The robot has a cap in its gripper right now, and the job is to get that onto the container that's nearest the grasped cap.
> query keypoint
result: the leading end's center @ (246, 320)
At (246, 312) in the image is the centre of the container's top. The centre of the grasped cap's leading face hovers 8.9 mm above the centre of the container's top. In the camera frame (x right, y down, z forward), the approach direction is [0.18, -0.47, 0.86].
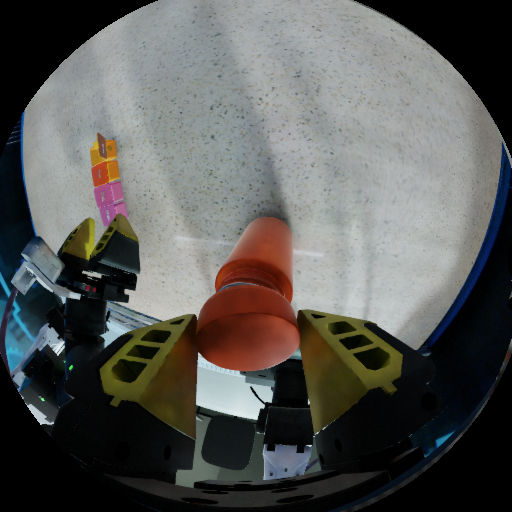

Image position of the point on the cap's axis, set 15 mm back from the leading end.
(248, 343)
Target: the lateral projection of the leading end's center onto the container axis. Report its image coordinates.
(243, 323)
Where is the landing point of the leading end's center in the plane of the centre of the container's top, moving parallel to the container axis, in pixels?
(250, 309)
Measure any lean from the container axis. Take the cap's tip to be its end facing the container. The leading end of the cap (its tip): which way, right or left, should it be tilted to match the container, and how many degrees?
Right, 14.2°
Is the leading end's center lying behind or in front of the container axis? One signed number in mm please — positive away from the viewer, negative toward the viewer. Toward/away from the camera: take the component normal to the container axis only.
-2.7
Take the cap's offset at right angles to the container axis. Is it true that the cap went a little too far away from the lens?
No
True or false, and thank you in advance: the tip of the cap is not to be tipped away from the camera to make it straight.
True
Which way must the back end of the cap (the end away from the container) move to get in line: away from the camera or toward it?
Away from the camera
